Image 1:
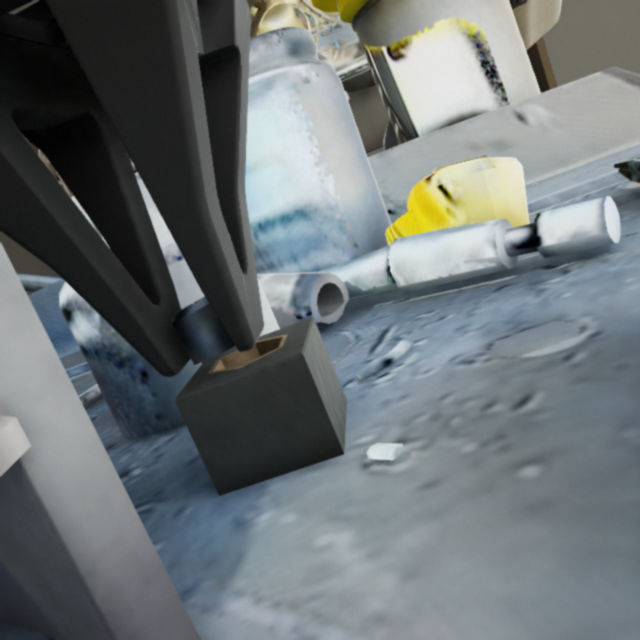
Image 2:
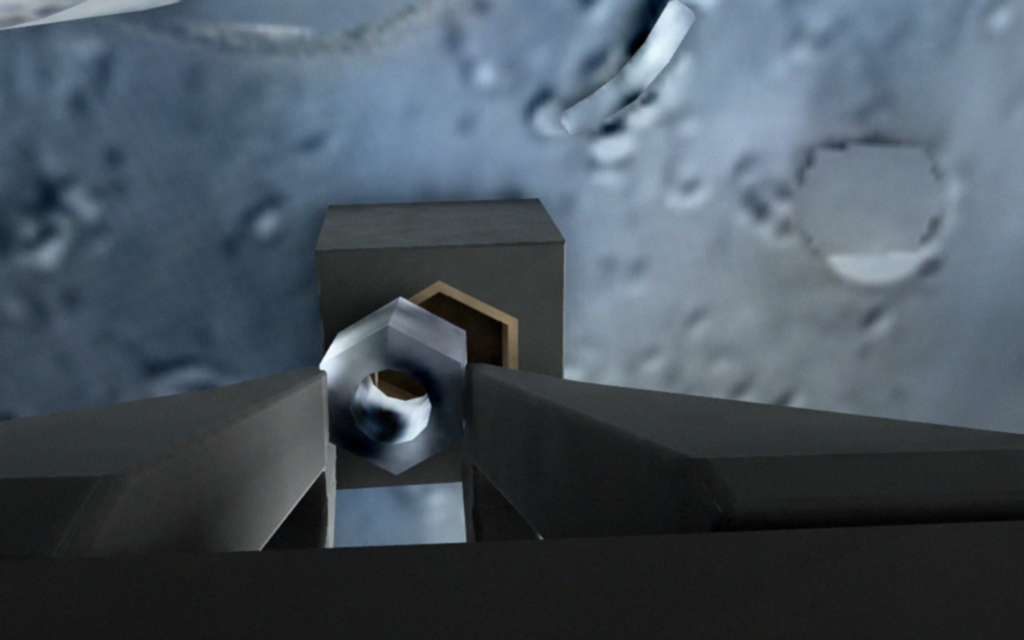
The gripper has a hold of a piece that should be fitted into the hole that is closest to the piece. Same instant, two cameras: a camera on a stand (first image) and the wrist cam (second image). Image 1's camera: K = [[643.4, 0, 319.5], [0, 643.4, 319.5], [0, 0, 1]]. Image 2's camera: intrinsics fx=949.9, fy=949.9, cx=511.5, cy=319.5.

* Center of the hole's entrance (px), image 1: (248, 353)
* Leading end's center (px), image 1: (226, 346)
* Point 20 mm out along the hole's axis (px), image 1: (213, 273)
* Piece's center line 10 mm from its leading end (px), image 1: (205, 308)
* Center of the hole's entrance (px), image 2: (442, 364)
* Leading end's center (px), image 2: (403, 366)
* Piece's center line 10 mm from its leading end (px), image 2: (393, 398)
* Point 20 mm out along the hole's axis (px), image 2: (450, 439)
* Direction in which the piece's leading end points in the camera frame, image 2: [0.00, -0.29, 0.96]
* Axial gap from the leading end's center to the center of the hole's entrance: 3 mm
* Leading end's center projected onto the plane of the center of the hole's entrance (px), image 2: (403, 357)
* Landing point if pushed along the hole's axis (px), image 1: (231, 358)

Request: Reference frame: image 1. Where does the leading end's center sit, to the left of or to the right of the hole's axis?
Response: Left

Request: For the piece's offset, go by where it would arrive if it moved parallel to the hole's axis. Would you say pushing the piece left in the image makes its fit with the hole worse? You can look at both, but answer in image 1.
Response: Yes

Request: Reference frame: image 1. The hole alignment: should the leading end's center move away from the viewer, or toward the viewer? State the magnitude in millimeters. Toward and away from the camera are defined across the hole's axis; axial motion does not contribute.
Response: 2 mm toward

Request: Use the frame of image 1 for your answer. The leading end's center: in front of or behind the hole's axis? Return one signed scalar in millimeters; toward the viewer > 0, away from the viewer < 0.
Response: -2

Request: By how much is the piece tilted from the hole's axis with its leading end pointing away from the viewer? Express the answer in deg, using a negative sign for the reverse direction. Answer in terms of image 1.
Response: -5

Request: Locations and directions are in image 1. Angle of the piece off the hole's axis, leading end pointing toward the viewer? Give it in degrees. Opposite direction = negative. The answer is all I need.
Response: 5

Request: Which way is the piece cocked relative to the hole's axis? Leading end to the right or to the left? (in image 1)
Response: Right

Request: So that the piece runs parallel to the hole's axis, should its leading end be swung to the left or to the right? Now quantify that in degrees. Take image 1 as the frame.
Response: 5° left

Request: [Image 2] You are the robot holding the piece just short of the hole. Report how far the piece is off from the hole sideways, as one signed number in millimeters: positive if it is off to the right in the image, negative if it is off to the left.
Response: -5 mm

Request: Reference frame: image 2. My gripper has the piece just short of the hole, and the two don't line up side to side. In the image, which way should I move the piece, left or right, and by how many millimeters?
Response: Right, 5 mm
